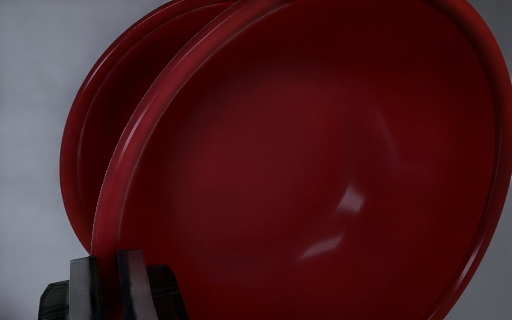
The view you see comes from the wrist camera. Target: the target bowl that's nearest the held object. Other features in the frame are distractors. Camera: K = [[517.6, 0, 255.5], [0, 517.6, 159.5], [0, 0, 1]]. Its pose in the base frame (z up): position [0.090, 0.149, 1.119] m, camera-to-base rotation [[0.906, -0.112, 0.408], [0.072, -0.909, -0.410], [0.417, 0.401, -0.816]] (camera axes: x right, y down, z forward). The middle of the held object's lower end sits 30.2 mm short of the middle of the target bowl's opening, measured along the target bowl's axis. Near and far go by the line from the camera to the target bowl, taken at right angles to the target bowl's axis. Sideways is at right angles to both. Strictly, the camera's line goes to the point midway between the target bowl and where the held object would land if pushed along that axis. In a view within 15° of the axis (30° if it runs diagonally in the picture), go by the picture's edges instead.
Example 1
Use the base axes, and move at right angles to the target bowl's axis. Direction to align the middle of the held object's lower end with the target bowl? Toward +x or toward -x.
+x
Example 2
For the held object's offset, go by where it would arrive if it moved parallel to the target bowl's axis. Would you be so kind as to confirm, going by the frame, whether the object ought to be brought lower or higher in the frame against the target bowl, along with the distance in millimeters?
Lower, 6.0 mm
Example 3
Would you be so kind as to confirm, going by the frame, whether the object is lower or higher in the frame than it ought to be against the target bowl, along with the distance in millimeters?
Higher, 6.0 mm
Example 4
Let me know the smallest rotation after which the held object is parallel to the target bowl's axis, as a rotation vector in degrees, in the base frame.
[4, -3, 0]
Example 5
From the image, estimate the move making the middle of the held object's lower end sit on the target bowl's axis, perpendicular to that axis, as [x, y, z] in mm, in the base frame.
[3.1, -12.0, 0.0]
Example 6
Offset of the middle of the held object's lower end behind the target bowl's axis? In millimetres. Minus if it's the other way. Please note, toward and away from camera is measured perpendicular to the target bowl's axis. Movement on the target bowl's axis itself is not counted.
-10.8
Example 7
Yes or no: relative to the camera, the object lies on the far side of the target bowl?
No
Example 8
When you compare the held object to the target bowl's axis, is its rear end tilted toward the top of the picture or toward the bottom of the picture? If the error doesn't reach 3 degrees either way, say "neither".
Up
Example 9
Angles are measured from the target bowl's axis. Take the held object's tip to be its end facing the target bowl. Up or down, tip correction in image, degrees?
Up 5°
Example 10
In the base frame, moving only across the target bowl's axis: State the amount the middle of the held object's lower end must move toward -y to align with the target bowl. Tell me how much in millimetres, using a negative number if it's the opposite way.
12.0
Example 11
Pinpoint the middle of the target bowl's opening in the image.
x=240, y=162
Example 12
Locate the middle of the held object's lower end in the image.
x=263, y=166
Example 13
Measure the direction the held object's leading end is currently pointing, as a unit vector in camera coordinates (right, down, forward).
[-0.47, -0.33, 0.82]
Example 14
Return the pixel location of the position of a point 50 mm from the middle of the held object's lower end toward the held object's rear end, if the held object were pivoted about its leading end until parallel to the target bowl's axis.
x=325, y=225
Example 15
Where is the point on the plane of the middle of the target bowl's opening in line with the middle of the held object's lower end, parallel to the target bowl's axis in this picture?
x=235, y=139
